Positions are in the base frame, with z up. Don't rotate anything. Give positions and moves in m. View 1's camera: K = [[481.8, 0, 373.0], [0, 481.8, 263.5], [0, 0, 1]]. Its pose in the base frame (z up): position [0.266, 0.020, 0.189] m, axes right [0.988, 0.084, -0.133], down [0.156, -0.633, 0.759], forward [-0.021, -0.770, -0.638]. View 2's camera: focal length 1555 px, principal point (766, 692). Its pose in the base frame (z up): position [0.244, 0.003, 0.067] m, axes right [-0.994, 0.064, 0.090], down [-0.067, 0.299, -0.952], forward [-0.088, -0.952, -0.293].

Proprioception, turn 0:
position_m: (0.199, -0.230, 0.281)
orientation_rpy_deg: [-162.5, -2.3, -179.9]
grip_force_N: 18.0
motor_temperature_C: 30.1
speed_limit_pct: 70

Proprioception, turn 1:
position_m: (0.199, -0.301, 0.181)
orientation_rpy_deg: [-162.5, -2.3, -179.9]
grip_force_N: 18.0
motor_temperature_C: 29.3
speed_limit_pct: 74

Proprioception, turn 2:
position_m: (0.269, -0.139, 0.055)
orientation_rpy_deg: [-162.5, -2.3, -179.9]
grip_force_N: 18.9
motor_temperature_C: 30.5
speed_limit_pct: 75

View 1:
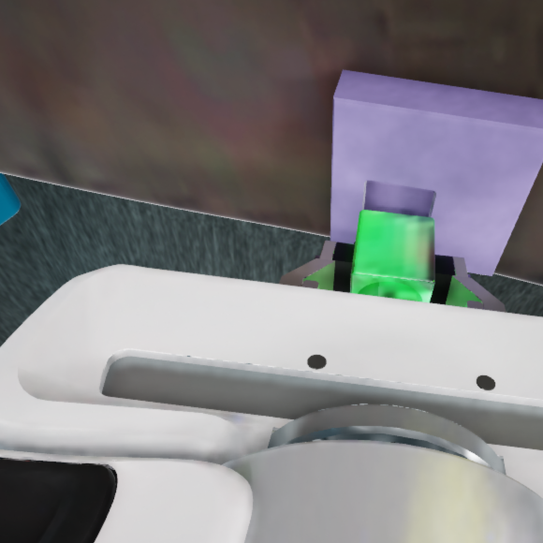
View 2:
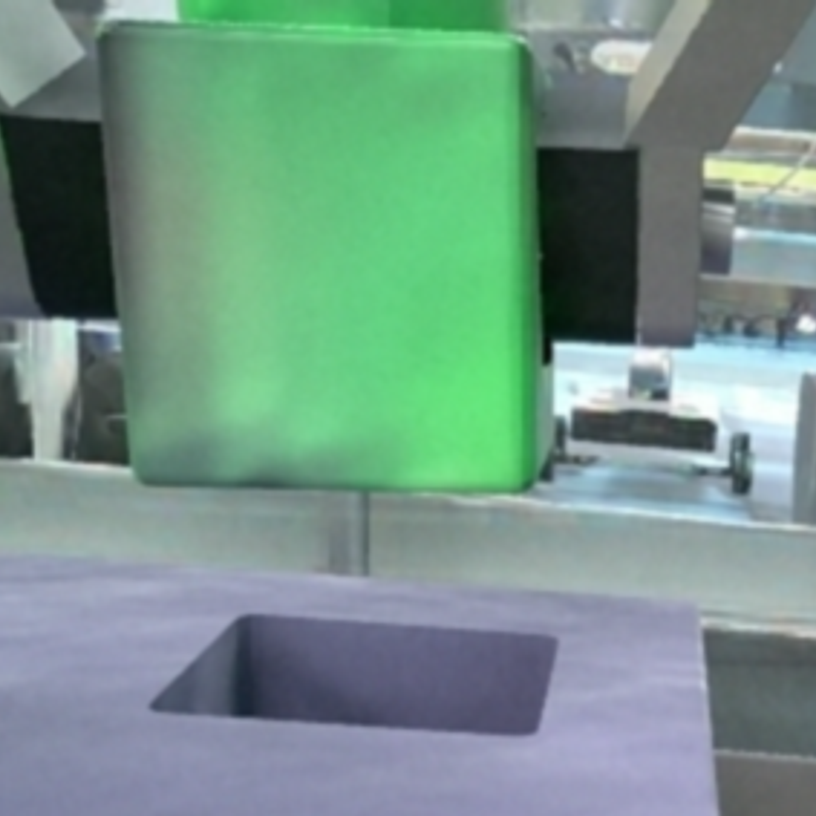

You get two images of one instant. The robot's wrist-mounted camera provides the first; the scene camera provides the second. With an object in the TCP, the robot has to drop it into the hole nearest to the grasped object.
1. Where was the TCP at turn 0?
(0.199, -0.230, 0.281)
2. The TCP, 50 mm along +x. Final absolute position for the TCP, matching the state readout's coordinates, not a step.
(0.319, -0.139, 0.055)
